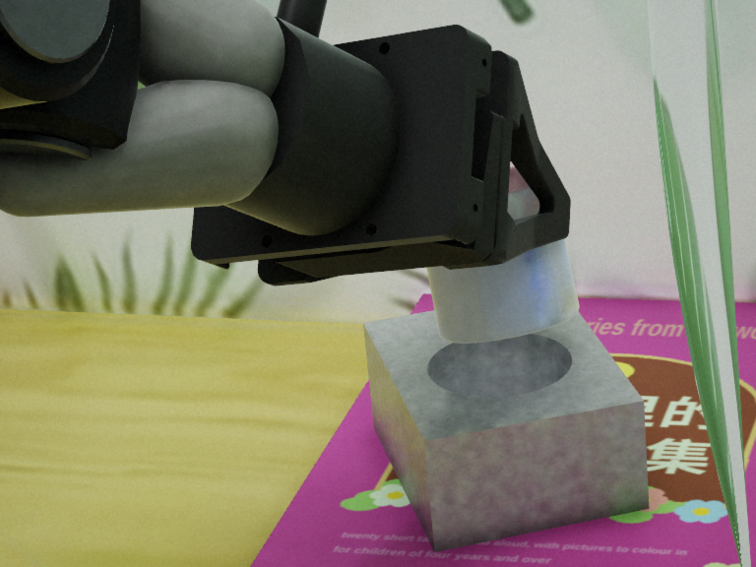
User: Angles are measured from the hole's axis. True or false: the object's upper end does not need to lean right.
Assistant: false

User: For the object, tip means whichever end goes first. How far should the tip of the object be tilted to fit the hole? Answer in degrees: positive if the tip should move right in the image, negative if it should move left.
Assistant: -7°

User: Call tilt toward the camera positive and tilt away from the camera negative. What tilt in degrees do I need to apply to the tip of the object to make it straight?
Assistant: -14°

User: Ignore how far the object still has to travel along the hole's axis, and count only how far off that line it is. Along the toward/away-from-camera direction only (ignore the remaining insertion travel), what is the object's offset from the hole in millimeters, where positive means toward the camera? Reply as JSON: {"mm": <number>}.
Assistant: {"mm": -6}

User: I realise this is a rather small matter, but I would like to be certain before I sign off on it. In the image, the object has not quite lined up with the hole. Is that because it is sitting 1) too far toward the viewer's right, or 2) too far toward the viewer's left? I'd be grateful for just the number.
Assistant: 1
